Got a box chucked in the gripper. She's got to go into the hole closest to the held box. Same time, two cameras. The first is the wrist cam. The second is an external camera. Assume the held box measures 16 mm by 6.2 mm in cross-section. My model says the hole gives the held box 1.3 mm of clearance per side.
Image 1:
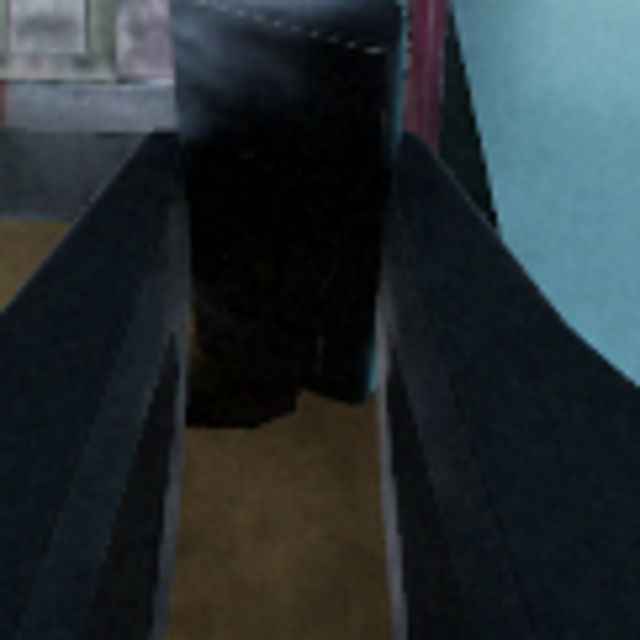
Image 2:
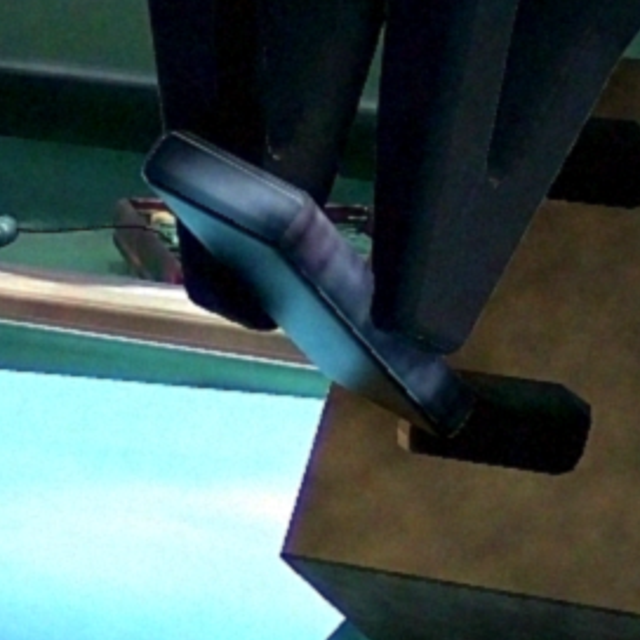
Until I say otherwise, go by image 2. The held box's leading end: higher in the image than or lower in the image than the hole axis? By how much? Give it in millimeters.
2.8 mm higher

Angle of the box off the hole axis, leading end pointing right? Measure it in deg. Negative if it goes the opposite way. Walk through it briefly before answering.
Leading end at [402, 387]
30 mm back along its center line: [288, 258]
If it were straight, that would be at [283, 256]
The difference has a component of 4.7 px right
At about 11.16 px/mm, that's 4.7 / 11.16 = 0.4 mm
Its back end leans asin(0.4 / 30) = 1° that way, so its leading end points left
=> -1

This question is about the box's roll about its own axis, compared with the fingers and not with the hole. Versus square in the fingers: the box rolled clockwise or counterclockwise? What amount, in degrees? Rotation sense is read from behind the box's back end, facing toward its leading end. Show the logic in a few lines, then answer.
Across its leading end, its midline runs from [386, 412] to [417, 363]
Square in the fingers, that would run from [394, 415] to [409, 360]
So it's rolled about 19° clockwise
=> 19° clockwise

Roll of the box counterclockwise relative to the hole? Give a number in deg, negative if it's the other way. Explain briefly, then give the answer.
Across its leading end, its midline runs from [386, 412] to [417, 363]
Matched to the hole, that would run from [394, 415] to [409, 360]
So it's rolled about 18° clockwise
=> -18

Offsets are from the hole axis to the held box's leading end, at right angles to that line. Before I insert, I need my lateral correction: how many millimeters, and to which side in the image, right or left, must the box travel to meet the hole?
7.5 mm, right

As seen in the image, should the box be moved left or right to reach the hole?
Right
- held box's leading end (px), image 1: [286, 362]
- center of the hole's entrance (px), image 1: [194, 379]
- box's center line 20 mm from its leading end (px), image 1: [286, 224]
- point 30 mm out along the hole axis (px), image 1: [184, 172]
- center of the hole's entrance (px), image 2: [494, 419]
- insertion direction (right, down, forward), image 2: [0.38, 0.33, 0.86]
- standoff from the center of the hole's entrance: 4.1 mm
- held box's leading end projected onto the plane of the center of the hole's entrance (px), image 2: [416, 404]
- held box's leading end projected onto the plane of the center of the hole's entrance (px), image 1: [285, 386]

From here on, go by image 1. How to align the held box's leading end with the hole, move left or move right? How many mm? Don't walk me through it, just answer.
8.0 mm left

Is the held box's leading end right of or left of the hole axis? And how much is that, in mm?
8.0 mm right

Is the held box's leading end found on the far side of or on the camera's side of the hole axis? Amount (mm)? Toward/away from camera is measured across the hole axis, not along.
0.8 mm to the camera's side
